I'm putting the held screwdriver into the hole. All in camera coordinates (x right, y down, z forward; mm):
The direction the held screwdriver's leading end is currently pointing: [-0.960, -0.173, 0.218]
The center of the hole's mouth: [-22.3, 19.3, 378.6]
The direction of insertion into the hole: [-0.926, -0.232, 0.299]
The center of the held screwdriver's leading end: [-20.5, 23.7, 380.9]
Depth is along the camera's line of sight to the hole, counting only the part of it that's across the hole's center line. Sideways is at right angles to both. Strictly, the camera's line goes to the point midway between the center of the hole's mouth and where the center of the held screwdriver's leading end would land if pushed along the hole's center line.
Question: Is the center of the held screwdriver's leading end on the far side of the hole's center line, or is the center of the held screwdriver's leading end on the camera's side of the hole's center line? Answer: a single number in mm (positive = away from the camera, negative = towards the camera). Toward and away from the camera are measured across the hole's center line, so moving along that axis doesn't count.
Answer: 3.4
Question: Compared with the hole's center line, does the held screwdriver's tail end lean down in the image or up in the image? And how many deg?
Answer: up, 4°
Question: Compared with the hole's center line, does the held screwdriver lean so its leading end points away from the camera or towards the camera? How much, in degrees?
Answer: towards, 4°
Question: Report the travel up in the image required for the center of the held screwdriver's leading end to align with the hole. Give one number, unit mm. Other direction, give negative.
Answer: 3.7
